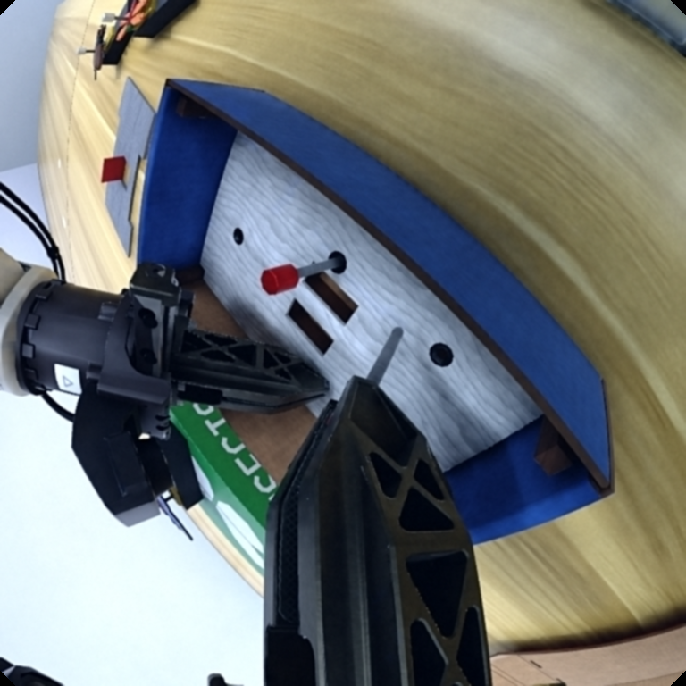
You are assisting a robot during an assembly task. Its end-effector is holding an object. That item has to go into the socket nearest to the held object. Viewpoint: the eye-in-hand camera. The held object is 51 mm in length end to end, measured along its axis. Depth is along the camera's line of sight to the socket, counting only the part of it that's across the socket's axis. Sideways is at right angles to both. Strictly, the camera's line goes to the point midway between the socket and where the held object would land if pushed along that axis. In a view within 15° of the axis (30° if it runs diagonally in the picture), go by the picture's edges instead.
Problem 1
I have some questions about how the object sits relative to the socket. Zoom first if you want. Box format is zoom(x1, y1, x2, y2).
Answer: zoom(330, 250, 480, 400)
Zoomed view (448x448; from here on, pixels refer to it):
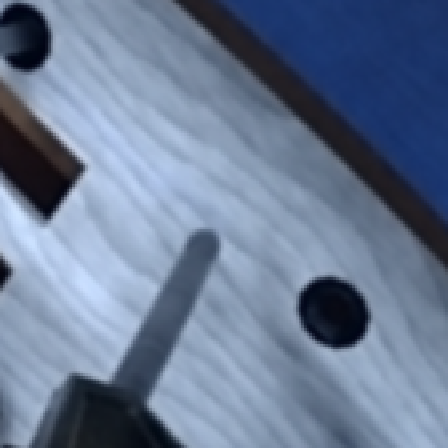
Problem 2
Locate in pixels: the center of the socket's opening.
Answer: (333, 313)
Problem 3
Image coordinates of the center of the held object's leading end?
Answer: (210, 233)
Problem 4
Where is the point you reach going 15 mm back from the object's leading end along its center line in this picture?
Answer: (176, 299)
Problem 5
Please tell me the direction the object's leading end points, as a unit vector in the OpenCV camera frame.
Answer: [0.37, -0.49, 0.79]
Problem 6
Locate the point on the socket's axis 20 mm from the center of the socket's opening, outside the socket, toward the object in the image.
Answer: (268, 382)
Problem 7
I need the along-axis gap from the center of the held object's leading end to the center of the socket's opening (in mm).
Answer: 14.4
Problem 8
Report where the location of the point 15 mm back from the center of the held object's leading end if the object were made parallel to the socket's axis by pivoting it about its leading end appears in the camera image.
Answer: (142, 280)
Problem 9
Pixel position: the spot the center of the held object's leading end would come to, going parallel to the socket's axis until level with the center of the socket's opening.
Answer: (261, 197)
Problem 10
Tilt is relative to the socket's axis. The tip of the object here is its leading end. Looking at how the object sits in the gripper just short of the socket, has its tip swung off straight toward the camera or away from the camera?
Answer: Its tip has swung 5° away from the camera.
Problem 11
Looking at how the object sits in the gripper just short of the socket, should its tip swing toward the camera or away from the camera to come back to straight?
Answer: Its tip should swing 5° toward the camera.
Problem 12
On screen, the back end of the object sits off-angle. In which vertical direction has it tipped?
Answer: Down
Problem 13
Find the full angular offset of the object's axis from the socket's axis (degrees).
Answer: 15
